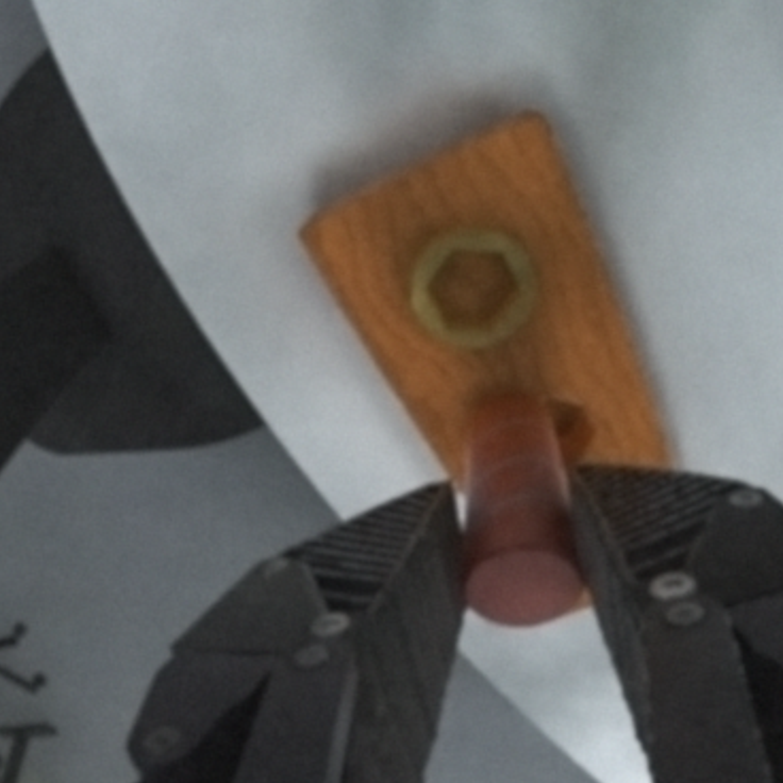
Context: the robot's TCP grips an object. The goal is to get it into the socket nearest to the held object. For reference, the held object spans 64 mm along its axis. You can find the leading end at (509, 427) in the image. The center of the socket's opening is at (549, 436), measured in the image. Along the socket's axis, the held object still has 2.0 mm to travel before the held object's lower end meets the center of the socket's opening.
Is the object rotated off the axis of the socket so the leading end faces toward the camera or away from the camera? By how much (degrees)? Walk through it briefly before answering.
If it were straight, the object would be seen about 36° from end-on
It's seen about 30° from end-on
Its rear end leans 36 - 30 = 6° toward the camera, so its leading end points away from the camera
Final answer: Away, 6°
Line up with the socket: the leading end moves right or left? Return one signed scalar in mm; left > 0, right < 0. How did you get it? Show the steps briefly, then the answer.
Leading end at (509, 427), socket at (549, 436)
Gap along the axis ≈ 2.0 mm
Pushed straight in, it lands at (508, 423)
Its miss has a component of 34.7 px left
Scale that way ≈ 3.41 px/mm
Offset = 34.7 / 3.41 = 10.2 mm
Final answer: -10.2
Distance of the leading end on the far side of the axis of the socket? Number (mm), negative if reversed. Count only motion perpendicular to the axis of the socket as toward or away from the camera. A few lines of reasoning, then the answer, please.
Leading end at (509, 427), socket at (549, 436)
Gap along the axis ≈ 2.0 mm
Pushed straight in, it lands at (508, 423)
Its miss has a component of 24.6 px toward the camera
Scale that way ≈ 2.74 px/mm
Offset = 24.6 / 2.74 = 9.0 mm
Final answer: -9.0
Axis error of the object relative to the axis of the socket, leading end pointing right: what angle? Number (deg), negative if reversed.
4
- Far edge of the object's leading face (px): (520, 460)
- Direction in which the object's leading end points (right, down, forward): [-0.07, -0.42, 0.90]
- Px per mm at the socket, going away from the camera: 2.6
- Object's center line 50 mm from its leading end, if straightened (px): (542, 557)
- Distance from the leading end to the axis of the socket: 13.6 mm
